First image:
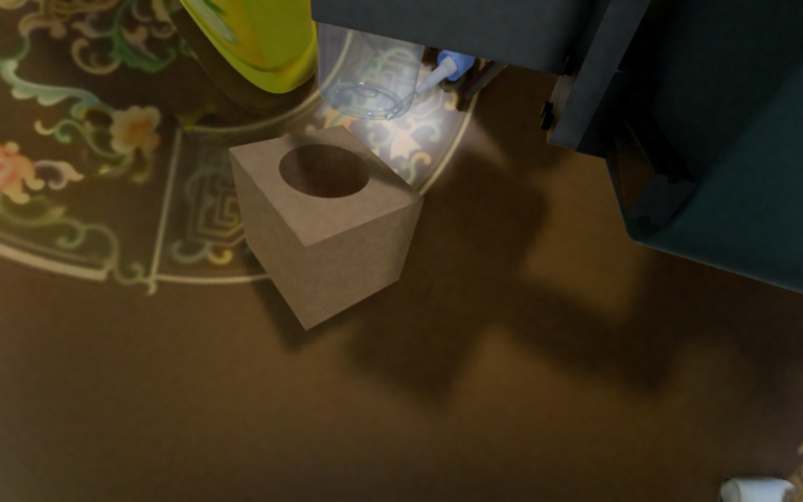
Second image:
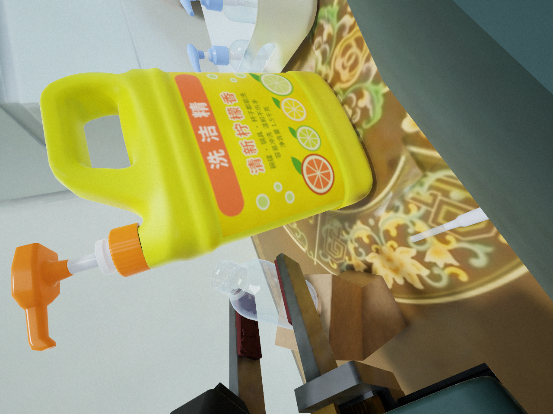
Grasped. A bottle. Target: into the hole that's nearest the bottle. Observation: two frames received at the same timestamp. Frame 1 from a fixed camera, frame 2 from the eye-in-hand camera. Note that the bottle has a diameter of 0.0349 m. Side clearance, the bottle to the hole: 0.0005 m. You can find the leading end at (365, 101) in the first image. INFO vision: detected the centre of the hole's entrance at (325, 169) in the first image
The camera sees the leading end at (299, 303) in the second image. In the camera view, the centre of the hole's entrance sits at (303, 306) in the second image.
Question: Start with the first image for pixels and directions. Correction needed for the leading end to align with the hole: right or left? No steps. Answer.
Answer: Left
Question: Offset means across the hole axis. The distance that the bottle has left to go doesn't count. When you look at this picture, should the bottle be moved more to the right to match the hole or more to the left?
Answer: left
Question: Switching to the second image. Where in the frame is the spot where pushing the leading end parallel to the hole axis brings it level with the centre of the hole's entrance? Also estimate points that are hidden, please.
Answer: (319, 309)
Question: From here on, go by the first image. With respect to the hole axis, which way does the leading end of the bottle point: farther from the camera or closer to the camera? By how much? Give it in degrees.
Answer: 3° closer
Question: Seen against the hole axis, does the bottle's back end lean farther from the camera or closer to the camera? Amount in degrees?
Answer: 3° farther
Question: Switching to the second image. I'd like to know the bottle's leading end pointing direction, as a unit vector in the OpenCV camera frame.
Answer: [0.65, 0.48, 0.59]
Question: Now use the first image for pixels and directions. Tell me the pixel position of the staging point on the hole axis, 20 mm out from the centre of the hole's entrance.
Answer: (327, 123)
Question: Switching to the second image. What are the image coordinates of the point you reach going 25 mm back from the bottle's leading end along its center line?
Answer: (277, 295)
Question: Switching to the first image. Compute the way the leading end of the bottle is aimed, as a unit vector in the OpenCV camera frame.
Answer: [-0.18, 0.70, 0.69]
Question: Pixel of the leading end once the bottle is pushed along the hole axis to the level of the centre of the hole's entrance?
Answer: (358, 160)
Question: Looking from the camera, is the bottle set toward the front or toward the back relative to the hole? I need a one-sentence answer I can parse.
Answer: It is set toward the back.
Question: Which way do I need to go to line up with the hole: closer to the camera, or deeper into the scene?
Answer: Closer to the camera.
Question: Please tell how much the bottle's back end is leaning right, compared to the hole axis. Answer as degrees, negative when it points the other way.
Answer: -1
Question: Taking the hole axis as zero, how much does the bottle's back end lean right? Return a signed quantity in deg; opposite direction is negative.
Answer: -1
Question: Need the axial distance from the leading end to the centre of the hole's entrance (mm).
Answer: 26
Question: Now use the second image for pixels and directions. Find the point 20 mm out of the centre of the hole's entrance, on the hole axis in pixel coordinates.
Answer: (288, 303)
